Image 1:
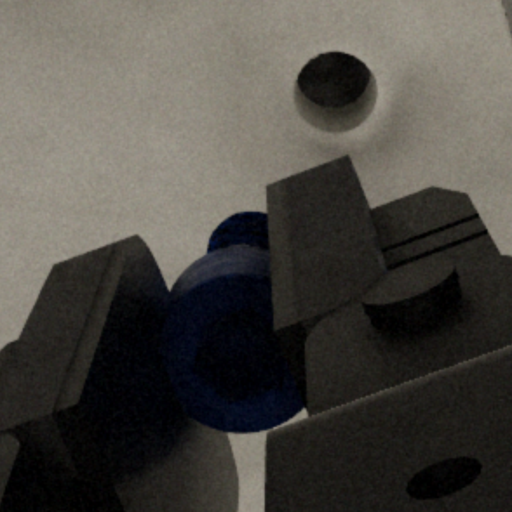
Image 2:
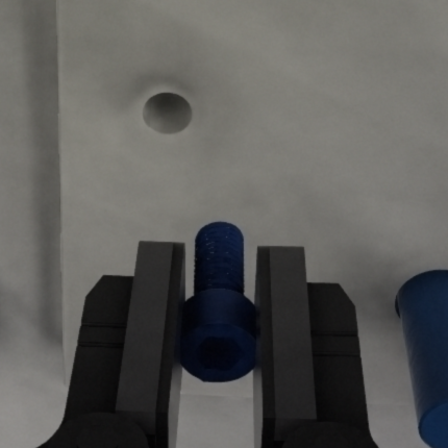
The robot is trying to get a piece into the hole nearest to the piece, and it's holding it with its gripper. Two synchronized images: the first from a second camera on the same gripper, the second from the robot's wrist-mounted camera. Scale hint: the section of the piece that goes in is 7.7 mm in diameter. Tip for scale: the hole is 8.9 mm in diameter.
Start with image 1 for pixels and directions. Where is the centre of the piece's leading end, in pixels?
x=251, y=251

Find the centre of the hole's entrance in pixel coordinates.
x=335, y=92

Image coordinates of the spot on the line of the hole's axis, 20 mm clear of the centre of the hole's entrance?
x=340, y=131

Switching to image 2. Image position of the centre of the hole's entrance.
x=167, y=114

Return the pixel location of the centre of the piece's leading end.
x=219, y=239

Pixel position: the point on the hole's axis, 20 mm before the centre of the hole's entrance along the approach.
x=163, y=176

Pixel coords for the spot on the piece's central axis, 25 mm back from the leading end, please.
x=218, y=346

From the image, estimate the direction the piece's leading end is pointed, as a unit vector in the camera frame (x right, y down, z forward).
[0.05, -0.65, 0.76]

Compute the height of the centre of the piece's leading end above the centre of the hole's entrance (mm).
41.1 mm

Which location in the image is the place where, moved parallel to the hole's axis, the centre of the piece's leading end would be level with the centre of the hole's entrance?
x=220, y=102

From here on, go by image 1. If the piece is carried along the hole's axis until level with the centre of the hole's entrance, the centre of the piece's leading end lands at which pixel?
x=261, y=145

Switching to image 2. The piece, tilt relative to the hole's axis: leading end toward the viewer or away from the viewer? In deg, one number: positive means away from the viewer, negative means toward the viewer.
-0.6

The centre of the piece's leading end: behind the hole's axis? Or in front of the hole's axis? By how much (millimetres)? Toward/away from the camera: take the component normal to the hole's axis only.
in front, 2.9 mm

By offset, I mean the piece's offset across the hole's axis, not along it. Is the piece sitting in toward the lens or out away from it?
in

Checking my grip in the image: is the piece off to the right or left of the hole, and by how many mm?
Right, 9.8 mm

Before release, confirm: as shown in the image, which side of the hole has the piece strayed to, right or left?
Right
